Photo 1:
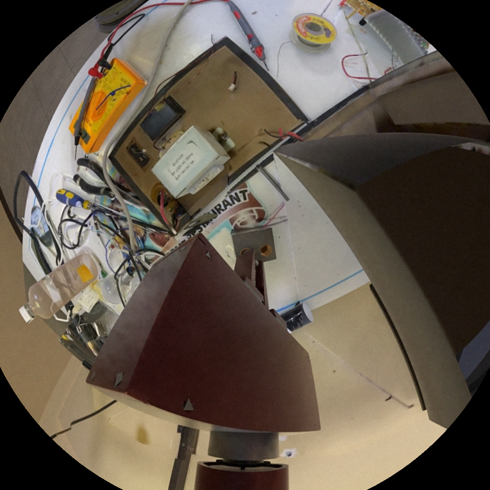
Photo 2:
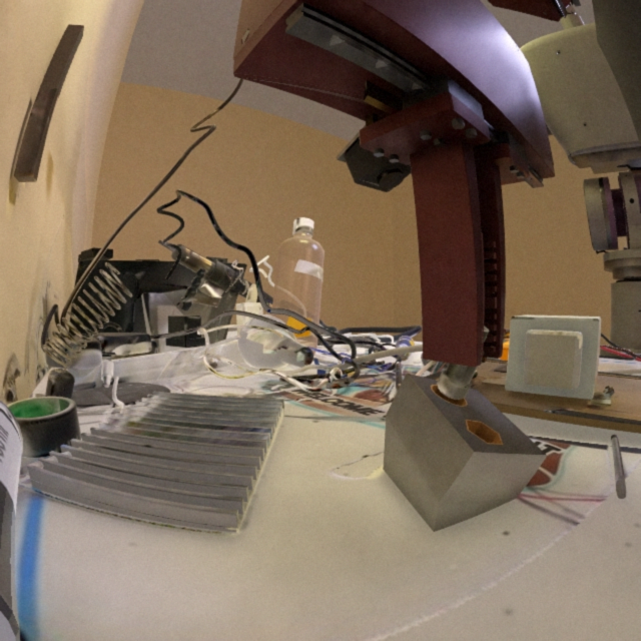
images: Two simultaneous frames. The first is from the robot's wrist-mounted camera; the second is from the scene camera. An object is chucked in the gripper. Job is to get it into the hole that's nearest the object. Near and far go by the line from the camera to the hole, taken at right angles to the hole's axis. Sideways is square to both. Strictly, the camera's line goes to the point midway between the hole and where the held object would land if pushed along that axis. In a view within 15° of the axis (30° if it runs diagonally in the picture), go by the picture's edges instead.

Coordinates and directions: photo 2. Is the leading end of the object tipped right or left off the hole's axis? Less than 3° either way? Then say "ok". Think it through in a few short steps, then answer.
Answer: Leading end at (450, 391)
10 mm back along its center line: (461, 369)
If it were straight, that would be at (462, 368)
The difference has a component of 0.3 px left
At about 2.59 px/mm, that's 0.3 / 2.59 = 0.1 mm
Its back end leans asin(0.1 / 10) = 1° that way, so its leading end points right
So: ok
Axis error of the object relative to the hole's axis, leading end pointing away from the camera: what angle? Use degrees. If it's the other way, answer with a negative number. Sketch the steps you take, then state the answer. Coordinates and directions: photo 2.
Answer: If it were straight, the object would be seen about 73° from end-on
It's seen about 63° from end-on
Its back end leans 73 - 63 = 10° towards the camera, so its leading end points away from the camera
So: 10
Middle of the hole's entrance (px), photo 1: (246, 254)
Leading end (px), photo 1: (247, 255)
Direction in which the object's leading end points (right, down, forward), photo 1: [-0.31, -0.27, 0.91]
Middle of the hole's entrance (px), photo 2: (449, 395)
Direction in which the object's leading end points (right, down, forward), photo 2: [-0.23, 0.89, 0.40]
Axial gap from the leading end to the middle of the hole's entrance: 1.9 mm
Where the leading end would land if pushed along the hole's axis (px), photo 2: (448, 395)
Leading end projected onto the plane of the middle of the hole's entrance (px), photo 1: (246, 255)
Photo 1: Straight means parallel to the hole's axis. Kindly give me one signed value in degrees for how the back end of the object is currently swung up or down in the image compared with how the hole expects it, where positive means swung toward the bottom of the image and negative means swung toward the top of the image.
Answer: +6°
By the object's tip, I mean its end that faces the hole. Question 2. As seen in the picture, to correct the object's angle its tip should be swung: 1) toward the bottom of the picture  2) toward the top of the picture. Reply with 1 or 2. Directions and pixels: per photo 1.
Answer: 1
